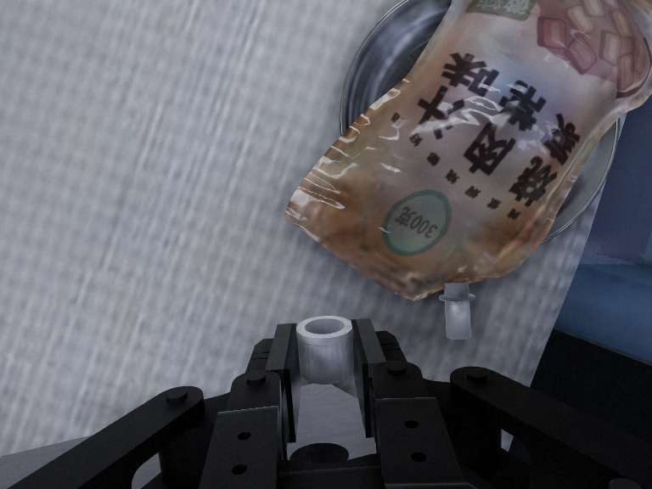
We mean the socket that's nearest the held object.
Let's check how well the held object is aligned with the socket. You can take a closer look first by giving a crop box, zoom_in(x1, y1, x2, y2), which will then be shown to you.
zoom_in(220, 249, 460, 489)
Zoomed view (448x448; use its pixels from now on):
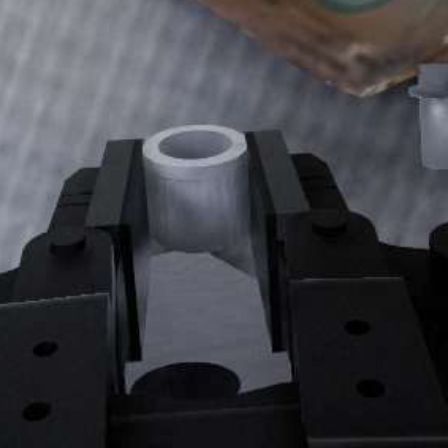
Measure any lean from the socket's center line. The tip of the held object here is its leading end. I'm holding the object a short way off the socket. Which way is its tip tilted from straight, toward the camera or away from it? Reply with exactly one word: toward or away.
away
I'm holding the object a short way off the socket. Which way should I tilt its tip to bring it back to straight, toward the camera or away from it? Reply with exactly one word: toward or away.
toward
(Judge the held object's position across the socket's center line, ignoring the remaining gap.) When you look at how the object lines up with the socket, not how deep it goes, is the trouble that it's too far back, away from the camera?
Yes
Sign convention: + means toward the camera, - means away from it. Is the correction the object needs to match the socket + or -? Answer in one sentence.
The correction is +.
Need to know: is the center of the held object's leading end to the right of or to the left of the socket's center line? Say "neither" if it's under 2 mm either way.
Right
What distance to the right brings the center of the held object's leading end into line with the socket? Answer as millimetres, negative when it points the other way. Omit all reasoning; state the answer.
-4.8
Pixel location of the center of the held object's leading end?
(200, 228)
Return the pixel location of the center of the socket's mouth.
(185, 387)
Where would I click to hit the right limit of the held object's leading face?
(251, 225)
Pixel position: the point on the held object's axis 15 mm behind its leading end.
(195, 152)
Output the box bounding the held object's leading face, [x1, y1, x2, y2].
[149, 205, 251, 255]
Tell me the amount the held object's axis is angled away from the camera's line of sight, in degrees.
62 degrees
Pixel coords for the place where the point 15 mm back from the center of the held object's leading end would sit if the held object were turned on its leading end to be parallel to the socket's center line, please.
(194, 147)
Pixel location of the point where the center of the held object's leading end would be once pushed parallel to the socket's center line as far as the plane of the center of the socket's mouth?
(210, 376)
